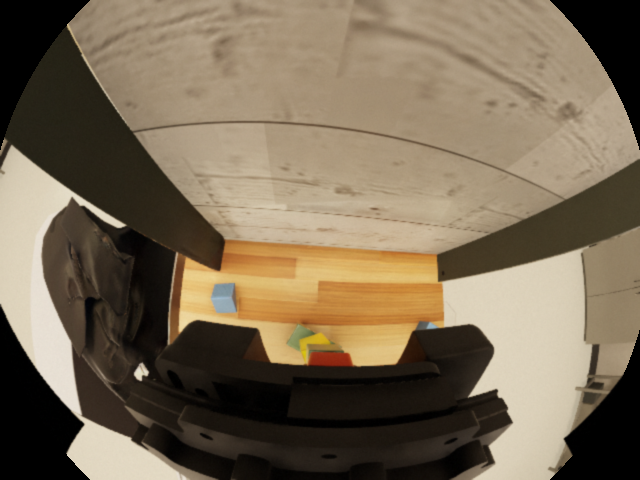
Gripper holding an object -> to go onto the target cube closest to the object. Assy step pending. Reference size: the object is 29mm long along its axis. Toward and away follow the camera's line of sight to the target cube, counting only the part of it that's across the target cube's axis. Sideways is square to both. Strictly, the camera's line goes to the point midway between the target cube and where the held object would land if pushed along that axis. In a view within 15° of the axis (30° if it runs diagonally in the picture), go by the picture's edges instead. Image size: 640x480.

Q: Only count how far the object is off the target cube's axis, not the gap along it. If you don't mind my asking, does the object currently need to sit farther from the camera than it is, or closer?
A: farther

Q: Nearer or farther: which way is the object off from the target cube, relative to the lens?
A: Nearer

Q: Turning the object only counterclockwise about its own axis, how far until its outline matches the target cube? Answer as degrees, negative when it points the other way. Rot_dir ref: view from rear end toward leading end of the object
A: -0.9

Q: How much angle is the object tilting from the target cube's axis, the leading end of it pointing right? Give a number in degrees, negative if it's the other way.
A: 9.9

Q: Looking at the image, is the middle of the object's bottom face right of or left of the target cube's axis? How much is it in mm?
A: 1.4 mm right
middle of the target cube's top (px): x=325, y=367
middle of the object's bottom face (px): x=329, y=370
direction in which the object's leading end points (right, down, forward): [0.04, 0.18, 0.98]
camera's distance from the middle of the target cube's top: 19.4 cm
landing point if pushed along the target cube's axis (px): x=325, y=363
